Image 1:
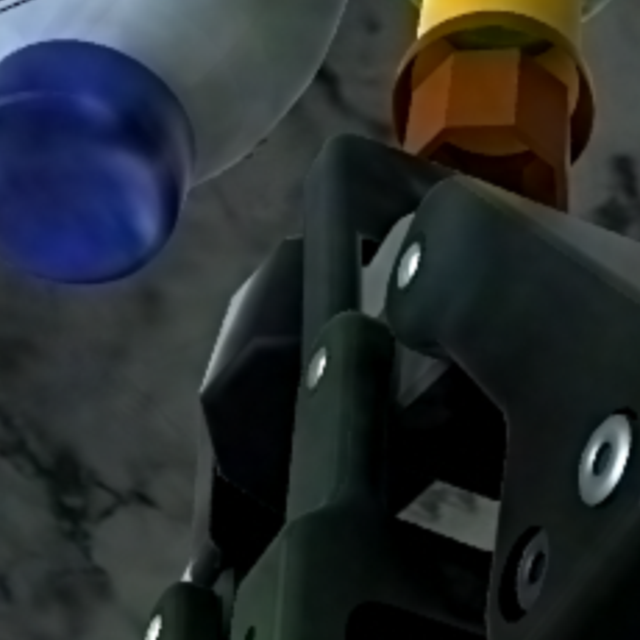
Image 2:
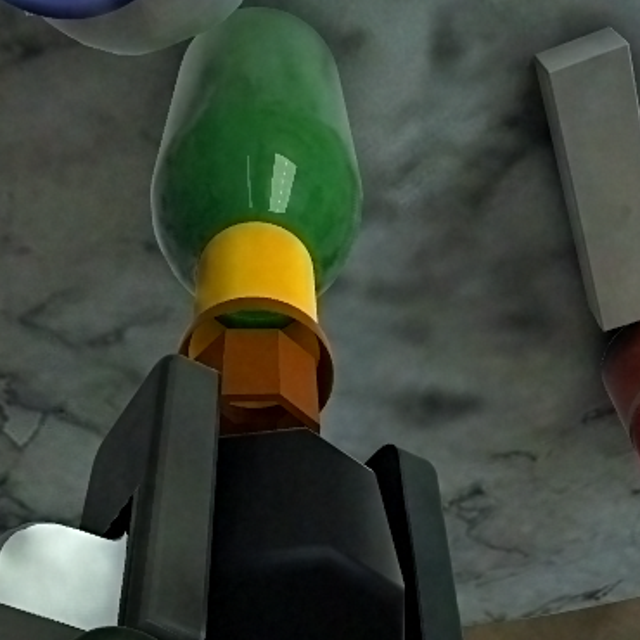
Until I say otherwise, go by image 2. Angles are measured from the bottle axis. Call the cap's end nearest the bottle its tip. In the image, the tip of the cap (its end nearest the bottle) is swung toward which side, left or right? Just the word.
left
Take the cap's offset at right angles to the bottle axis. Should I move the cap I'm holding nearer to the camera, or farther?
I should move it farther.
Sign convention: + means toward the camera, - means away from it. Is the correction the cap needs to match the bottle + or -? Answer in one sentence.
The correction is -.
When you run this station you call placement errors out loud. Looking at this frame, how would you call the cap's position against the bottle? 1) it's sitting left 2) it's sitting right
2
